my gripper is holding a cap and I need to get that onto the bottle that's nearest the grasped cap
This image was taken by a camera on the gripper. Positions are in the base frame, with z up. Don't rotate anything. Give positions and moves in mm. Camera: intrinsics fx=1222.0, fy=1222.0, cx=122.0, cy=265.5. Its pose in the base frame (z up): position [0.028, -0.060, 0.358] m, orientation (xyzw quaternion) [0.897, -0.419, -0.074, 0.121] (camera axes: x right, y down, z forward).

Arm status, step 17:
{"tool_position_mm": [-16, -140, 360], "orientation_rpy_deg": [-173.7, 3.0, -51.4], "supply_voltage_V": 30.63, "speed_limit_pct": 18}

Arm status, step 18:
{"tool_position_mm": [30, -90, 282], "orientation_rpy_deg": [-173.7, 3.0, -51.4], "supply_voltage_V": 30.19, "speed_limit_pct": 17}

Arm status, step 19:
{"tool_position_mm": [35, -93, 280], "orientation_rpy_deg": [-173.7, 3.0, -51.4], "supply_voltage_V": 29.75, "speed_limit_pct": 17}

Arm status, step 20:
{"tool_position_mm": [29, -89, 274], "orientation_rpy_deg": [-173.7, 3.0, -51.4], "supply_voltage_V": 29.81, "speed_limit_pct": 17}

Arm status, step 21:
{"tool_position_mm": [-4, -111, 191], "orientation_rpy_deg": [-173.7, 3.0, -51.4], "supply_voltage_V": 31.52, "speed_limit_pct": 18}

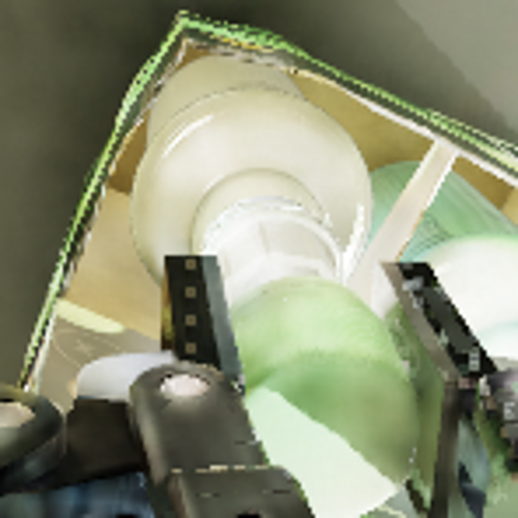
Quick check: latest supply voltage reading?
31.52 V
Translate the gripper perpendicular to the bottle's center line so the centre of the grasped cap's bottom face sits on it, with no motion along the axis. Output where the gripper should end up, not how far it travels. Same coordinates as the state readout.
[-3, -110, 191]
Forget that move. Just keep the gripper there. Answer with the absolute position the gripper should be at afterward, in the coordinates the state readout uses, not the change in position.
[-4, -111, 191]
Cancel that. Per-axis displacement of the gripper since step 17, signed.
[12, 29, -169]
